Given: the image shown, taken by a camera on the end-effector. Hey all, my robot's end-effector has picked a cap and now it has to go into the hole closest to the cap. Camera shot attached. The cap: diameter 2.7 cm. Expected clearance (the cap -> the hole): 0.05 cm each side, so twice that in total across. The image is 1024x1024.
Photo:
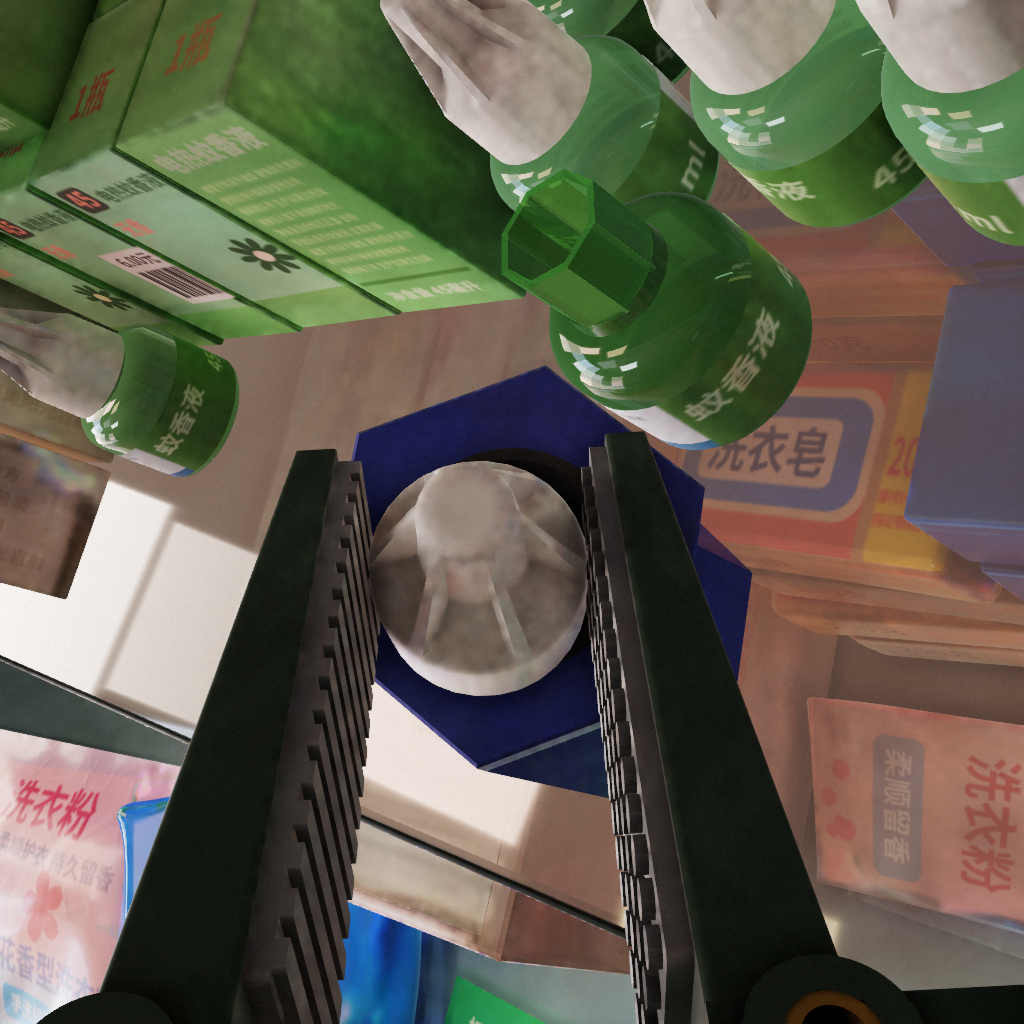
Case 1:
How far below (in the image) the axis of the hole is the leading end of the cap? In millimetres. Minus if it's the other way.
5.9
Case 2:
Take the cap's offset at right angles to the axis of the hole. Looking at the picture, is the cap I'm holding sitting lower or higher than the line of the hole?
lower
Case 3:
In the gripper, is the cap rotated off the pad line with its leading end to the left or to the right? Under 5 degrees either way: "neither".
neither
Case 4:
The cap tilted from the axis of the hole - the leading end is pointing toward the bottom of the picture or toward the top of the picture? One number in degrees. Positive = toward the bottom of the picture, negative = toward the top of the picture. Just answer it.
3
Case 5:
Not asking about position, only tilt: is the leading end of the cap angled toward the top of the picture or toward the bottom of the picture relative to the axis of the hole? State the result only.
down
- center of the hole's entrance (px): (512, 557)
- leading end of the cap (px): (483, 593)
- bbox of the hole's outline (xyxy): [410, 460, 614, 659]
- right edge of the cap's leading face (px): (587, 592)
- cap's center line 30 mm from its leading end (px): (470, 533)
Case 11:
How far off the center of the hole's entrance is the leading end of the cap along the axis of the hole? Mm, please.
Unclear when looking along the axis: roughly 0 to 14 mm. A side view would help.
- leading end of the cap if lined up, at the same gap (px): (511, 549)
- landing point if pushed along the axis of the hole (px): (485, 600)
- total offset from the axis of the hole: 6.9 mm
